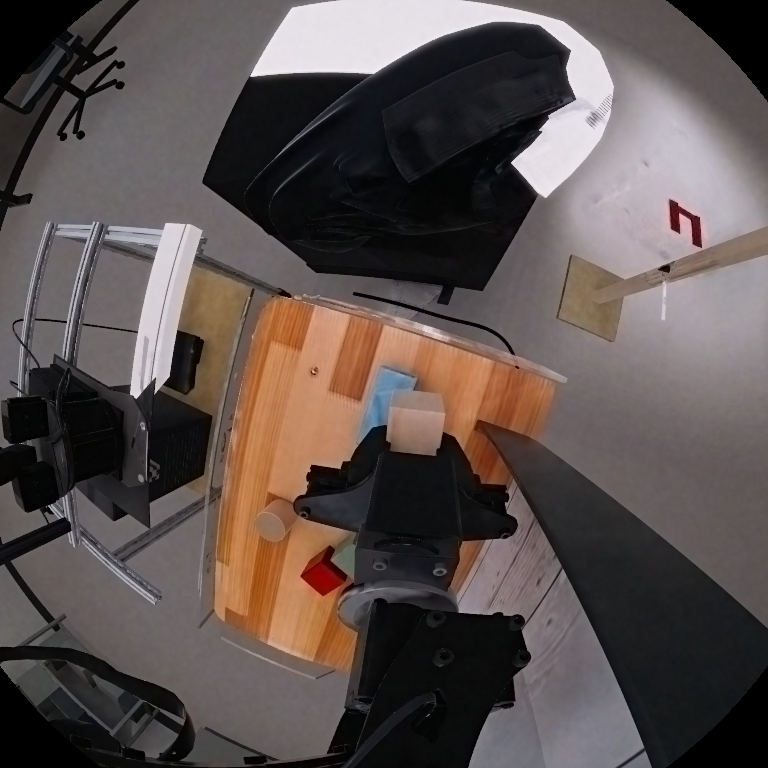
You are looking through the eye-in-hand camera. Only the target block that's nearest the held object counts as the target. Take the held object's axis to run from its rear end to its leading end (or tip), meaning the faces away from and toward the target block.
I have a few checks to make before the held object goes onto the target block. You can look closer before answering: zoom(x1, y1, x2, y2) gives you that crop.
zoom(310, 270, 550, 510)
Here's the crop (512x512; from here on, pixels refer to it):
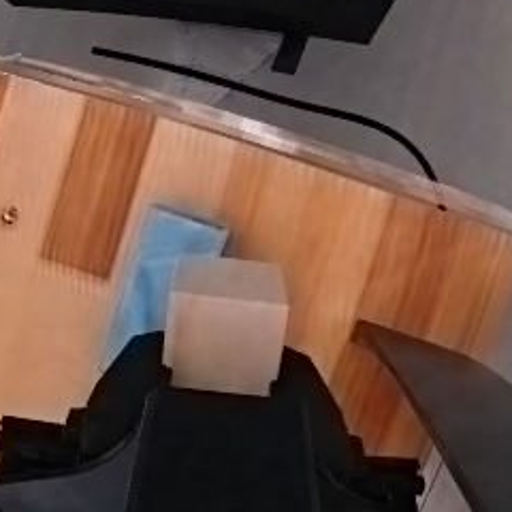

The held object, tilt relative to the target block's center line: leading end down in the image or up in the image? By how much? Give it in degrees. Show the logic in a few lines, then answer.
Leading end at (217, 354)
20 mm back along its center line: (215, 389)
If it were straight, that would be at (214, 371)
The difference has a component of 19.1 px down in the image
At about 3.62 px/mm, that's 19.1 / 3.62 = 5.3 mm
Its rear end leans asin(5.3 / 20) = 15° that way, so its leading end points up in the image
Final answer: Up, 15°

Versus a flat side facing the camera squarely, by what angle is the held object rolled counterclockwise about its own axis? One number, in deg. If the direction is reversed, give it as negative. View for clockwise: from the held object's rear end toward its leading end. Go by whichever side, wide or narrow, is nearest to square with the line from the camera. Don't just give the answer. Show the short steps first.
Across its leading end, its midline runs from (168, 348) to (267, 359)
Square to the camera, that would run from (167, 351) to (267, 356)
So it's rolled about 4° clockwise
Final answer: -4

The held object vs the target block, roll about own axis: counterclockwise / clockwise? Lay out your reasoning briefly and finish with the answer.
Across its leading end, its midline runs from (168, 348) to (267, 359)
Matched to the target block, that would run from (169, 339) to (264, 367)
So it's rolled about 11° counterclockwise
Final answer: Counterclockwise

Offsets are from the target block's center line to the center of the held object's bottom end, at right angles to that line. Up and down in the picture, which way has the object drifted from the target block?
Down

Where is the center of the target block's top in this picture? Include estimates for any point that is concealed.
(162, 303)

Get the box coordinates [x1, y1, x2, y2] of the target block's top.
[95, 201, 233, 400]

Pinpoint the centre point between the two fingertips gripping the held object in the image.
(216, 372)

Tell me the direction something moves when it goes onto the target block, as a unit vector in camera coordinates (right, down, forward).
[0.12, -0.07, 0.99]

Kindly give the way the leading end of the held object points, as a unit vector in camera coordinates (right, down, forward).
[0.11, -0.33, 0.94]

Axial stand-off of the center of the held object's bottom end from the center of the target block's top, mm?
Hard to tell when looking along the axis: probably 10 to 34 mm. A look from the side would help.

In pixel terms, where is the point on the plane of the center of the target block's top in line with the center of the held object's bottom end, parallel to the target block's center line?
(220, 335)
